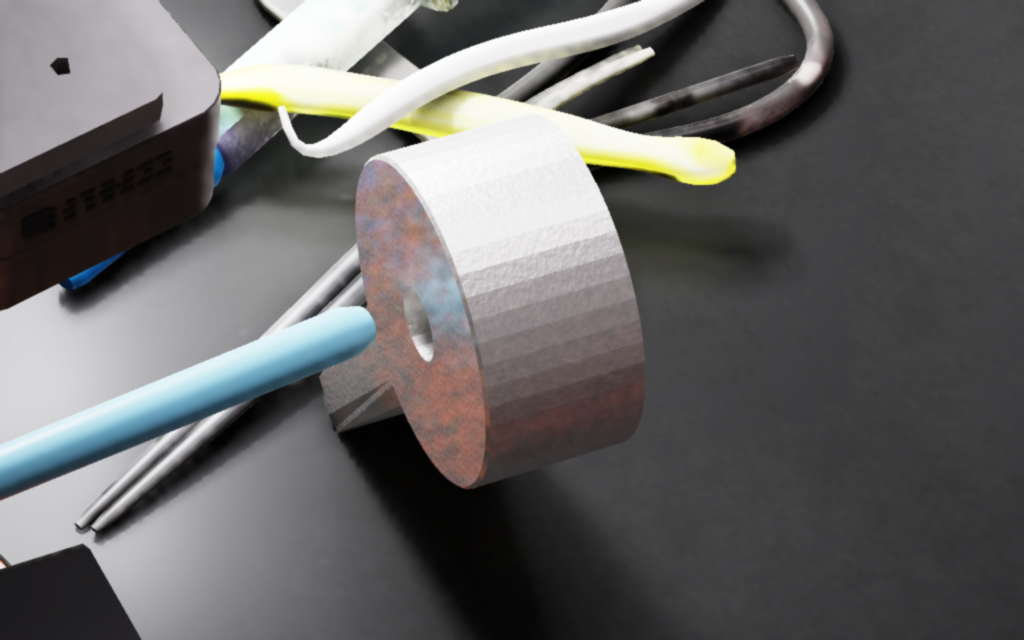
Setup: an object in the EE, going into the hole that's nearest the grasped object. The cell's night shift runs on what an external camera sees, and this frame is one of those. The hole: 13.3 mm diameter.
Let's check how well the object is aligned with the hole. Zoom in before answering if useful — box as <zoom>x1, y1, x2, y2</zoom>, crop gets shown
<zoom>130, 160, 510, 540</zoom>
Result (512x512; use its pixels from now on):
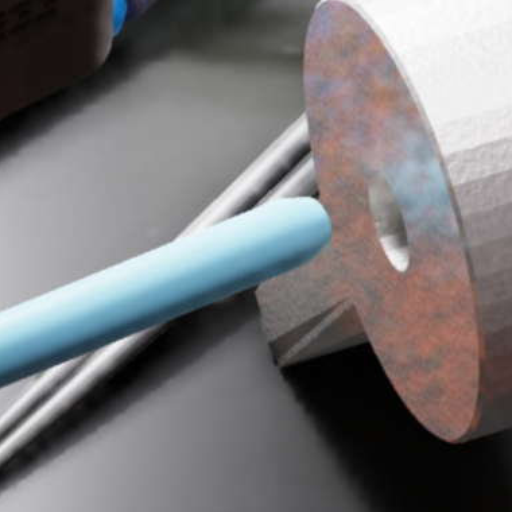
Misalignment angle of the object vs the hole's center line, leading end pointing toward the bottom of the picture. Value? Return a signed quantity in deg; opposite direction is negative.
-5
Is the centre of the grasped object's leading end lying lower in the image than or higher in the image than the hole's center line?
Higher
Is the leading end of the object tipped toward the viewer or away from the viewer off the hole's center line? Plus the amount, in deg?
Away, 17°
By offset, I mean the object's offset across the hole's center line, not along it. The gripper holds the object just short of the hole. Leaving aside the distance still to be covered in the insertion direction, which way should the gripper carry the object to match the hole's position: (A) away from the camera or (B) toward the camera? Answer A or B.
B
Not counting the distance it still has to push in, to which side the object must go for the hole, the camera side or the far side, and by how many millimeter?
To the camera side, 7.4 mm.
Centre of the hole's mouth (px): [388, 220]
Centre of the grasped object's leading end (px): [315, 222]
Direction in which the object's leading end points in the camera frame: [0.77, -0.32, 0.55]
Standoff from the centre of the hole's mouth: 7.3 mm
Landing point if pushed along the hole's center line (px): [368, 207]
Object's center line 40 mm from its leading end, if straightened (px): [18, 308]
